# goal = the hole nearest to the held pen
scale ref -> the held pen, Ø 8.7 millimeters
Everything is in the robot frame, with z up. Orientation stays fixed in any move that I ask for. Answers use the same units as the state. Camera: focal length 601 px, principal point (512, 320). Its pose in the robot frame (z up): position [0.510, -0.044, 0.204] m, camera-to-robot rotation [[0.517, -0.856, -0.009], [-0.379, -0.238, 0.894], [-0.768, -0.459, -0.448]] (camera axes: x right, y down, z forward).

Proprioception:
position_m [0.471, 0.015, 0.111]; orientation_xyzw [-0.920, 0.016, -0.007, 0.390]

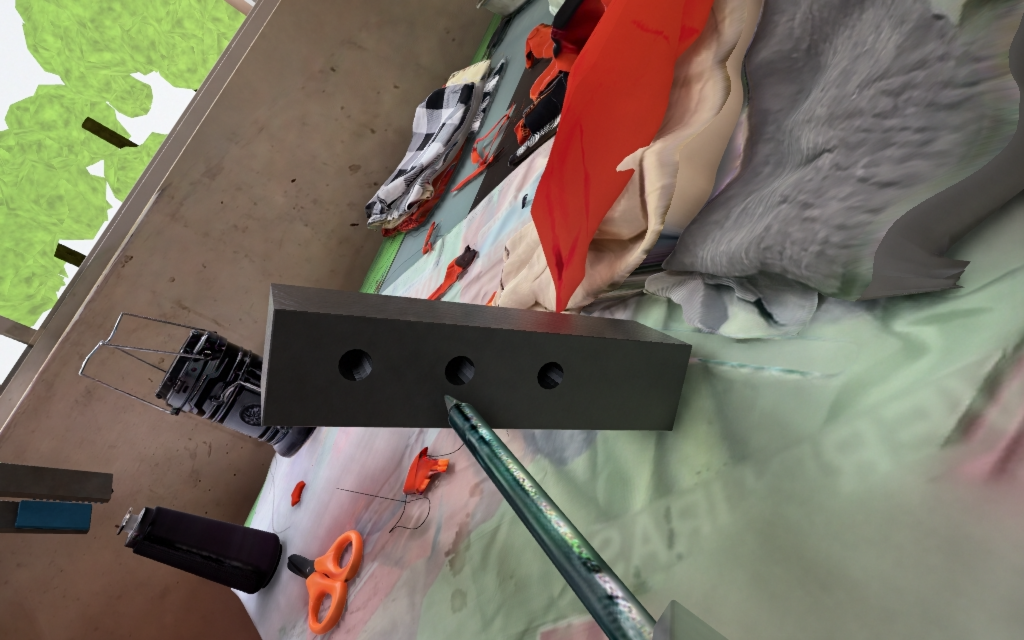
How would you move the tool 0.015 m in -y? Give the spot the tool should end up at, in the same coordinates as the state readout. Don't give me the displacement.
[0.471, 0.000, 0.111]

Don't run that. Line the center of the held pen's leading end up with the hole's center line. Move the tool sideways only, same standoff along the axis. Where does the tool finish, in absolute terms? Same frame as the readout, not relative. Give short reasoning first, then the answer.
Now at [0.471, 0.015, 0.111]
Move by [0.009, 0.000, 0.000]
x: 0.471 + 0.009 = 0.480
y: 0.015 + 0.000 = 0.015
z: 0.111 + 0.000 = 0.111
Answer: [0.480, 0.015, 0.111]
